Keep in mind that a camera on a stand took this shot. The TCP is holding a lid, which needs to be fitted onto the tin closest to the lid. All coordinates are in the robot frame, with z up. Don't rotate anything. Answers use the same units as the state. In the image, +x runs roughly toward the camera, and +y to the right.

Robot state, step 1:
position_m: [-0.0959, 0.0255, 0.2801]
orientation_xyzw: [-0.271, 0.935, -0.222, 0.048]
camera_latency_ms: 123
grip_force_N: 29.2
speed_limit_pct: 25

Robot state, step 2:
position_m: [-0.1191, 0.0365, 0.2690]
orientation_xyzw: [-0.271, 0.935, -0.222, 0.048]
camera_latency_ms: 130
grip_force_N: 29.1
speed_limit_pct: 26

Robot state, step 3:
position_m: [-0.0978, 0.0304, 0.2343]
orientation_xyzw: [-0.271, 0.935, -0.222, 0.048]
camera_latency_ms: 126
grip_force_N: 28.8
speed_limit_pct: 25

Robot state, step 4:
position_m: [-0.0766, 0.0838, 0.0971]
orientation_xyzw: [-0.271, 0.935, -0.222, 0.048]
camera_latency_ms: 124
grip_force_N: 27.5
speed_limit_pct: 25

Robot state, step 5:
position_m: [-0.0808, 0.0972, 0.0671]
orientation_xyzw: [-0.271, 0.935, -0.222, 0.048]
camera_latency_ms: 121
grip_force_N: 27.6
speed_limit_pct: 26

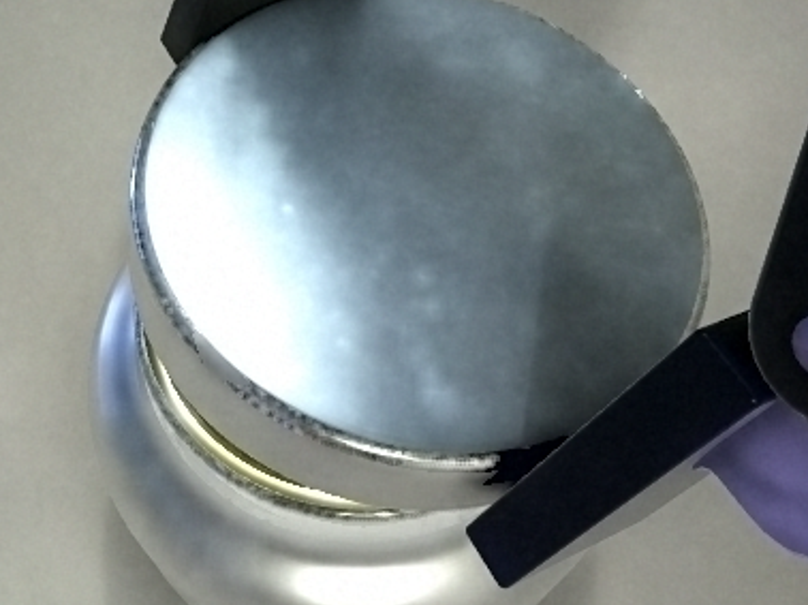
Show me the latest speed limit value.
26%
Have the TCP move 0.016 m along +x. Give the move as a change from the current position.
[0.0160, 0.0000, 0.0000]
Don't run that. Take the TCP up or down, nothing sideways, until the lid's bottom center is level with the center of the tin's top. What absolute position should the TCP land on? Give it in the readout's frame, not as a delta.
[-0.0808, 0.0972, 0.0543]
